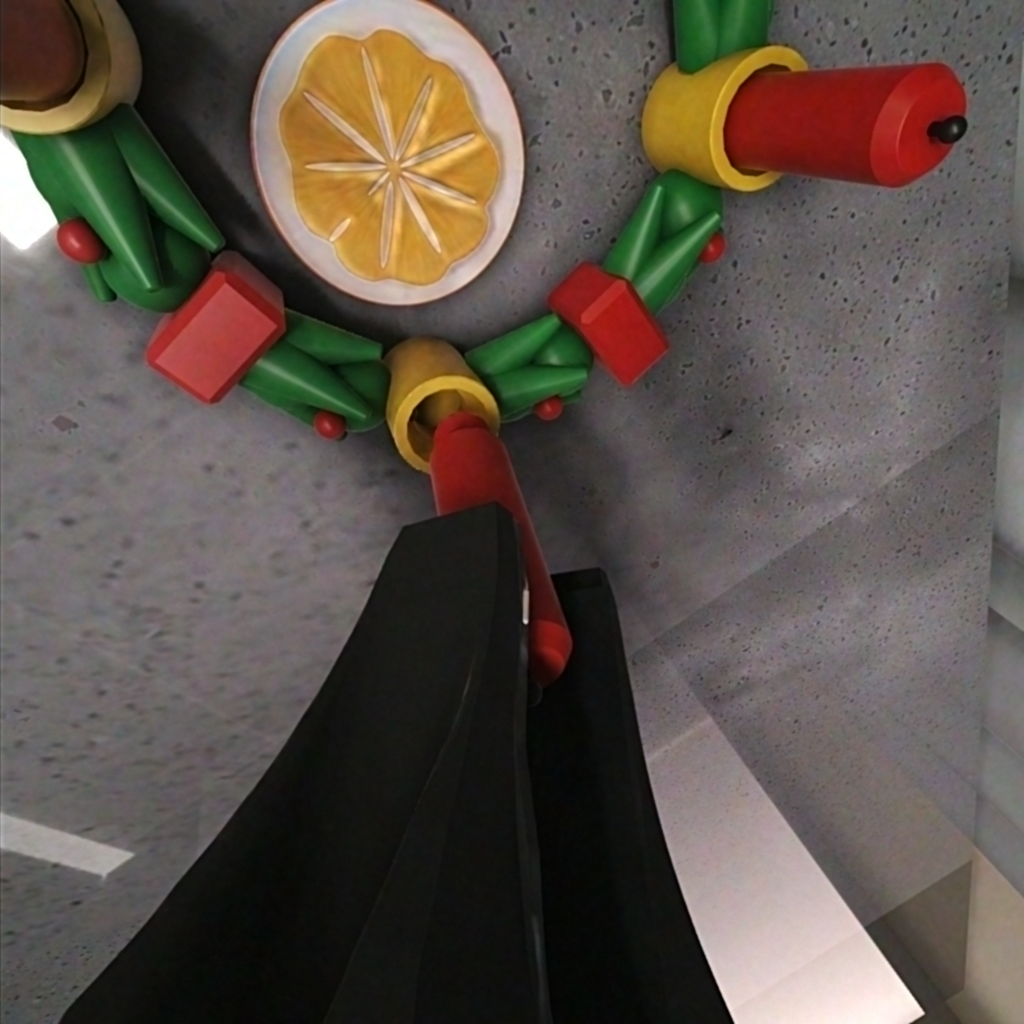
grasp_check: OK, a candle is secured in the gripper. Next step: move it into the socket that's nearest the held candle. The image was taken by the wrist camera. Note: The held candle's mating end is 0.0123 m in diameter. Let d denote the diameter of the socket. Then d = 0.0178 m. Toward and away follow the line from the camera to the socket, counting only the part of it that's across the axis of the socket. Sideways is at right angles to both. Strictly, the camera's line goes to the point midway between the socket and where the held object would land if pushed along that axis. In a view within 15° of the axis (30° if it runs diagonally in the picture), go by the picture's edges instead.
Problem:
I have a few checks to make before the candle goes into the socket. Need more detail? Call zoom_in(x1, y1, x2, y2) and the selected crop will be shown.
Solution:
zoom_in(370, 350, 580, 560)
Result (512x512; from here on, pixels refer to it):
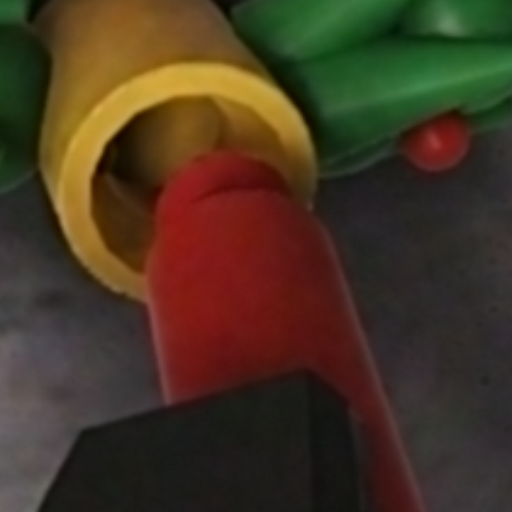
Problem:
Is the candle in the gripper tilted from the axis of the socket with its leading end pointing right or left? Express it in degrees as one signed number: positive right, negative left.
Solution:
+9
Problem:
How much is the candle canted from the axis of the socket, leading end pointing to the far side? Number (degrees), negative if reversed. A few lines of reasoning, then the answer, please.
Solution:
Leading end at x=222, y=203
20 mm back along its center line: x=259, y=344
If it were straight, that would be at x=289, y=314
The difference has a component of 13.5 px to the far side
At about 10.47 px/mm, that's 13.5 / 10.47 = 1.3 mm
Its rear end leans asin(1.3 / 20) = 4° that way, so its leading end points to the near side
So: -4
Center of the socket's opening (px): x=192, y=191
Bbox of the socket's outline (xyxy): [90, 94, 290, 281]
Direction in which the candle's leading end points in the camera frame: [-0.21, -0.65, 0.73]
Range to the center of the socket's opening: 13.3 cm
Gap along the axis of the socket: 3.9 mm
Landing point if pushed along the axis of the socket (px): x=211, y=185
